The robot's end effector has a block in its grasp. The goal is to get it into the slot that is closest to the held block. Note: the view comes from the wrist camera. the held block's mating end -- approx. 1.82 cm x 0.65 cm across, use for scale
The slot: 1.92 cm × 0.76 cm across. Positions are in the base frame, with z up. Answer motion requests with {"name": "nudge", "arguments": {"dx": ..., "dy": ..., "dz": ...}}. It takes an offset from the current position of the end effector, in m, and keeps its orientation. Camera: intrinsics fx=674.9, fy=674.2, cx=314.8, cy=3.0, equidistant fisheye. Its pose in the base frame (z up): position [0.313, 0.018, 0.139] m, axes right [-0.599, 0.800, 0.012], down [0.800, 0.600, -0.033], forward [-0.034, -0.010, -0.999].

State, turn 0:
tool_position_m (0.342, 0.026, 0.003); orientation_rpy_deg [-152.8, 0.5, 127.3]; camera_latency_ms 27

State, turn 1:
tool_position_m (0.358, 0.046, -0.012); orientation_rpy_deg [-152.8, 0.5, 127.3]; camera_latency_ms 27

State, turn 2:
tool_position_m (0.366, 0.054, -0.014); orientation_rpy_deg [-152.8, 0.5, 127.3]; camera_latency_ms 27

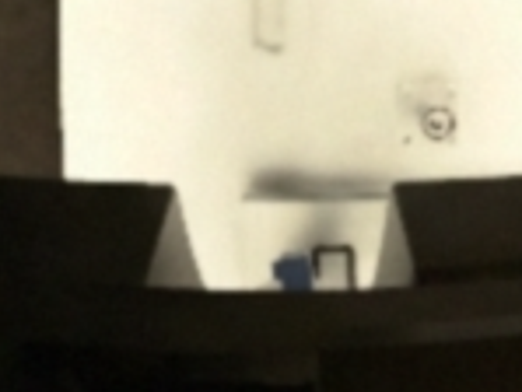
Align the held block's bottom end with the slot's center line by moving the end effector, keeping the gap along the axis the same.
{"name": "nudge", "arguments": {"dx": -0.004, "dy": 0.009, "dz": 0.000}}
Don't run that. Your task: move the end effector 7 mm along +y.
{"name": "nudge", "arguments": {"dx": 0.000, "dy": 0.007, "dz": 0.000}}
